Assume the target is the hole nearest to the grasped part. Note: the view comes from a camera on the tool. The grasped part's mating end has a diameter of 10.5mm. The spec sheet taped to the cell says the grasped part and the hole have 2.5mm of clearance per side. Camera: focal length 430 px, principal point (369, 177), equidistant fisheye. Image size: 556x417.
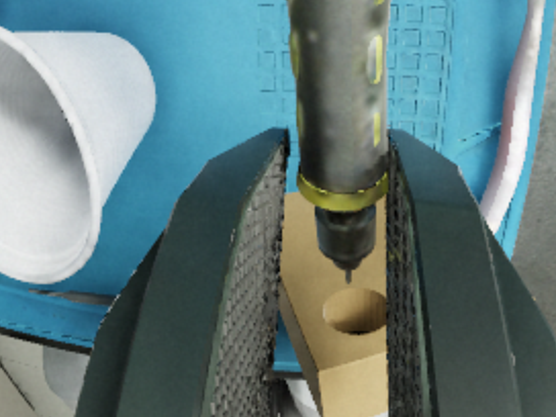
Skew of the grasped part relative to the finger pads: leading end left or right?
Right
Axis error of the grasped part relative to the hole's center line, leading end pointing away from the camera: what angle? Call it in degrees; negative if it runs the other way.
14
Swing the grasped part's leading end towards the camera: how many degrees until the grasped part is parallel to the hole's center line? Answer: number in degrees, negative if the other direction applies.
14
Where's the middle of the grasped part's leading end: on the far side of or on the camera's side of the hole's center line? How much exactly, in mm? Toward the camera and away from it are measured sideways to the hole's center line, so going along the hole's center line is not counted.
2.8 mm to the camera's side
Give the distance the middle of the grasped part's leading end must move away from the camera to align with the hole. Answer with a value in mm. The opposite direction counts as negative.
2.8
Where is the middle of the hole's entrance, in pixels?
(357, 309)
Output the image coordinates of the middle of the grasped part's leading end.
(348, 282)
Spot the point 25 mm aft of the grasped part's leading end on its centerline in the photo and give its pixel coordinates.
(344, 190)
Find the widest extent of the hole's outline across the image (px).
70
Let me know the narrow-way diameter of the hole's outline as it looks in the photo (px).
47
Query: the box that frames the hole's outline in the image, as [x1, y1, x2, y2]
[322, 287, 392, 334]
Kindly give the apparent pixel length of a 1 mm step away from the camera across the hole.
3.0
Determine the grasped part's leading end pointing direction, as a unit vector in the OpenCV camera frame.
[-0.01, 0.77, 0.64]
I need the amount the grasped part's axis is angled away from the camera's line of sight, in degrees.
36
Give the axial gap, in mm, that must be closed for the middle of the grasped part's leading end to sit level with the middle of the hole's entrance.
10.4 mm
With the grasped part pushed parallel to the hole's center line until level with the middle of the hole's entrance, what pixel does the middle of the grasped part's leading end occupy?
(349, 318)
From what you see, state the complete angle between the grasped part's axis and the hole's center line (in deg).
14
